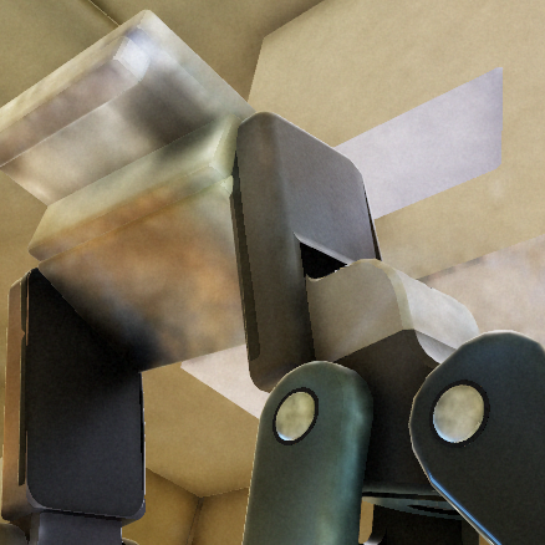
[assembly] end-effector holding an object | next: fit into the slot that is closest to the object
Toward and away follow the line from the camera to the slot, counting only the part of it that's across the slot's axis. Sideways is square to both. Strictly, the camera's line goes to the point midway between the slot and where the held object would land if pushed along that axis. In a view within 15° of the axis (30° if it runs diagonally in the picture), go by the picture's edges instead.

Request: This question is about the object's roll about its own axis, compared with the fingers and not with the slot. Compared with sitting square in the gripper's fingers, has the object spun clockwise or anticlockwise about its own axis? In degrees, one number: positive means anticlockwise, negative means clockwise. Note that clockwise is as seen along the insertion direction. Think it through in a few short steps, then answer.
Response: Across its leading end, its midline runs from [224, 354] to [260, 248]
Square in the fingers, that would run from [235, 350] to [249, 253]
So it's rolled about 13° clockwise
Answer: -13
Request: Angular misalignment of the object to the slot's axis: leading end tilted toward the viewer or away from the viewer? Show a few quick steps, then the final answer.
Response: If it were straight, the object would be seen about 58° from end-on
It's seen about 60° from end-on
Its rear end leans 60 - 58 = 2° away from the viewer, so its leading end points toward the viewer
Answer: Toward
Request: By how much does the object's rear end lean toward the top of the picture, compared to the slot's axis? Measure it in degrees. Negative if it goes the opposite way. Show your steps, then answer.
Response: Leading end at [243, 299]
30 mm back along its center line: [93, 180]
If it were straight, that would be at [92, 186]
The difference has a component of 5.2 px toward the top of the picture
At about 7.36 px/mm, that's 5.2 / 7.36 = 0.7 mm
Its rear end leans asin(0.7 / 30) = 1° that way, so its leading end points toward the bottom of the picture
Answer: 1
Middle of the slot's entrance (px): [378, 169]
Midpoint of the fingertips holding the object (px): [176, 216]
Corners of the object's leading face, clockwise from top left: [173, 279], [365, 210], [335, 325], [135, 377]
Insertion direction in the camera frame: [0.67, 0.54, 0.52]
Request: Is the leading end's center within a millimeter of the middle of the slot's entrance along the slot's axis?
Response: No
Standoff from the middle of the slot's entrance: 6.2 mm
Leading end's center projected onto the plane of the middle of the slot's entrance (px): [270, 319]
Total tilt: 3 degrees
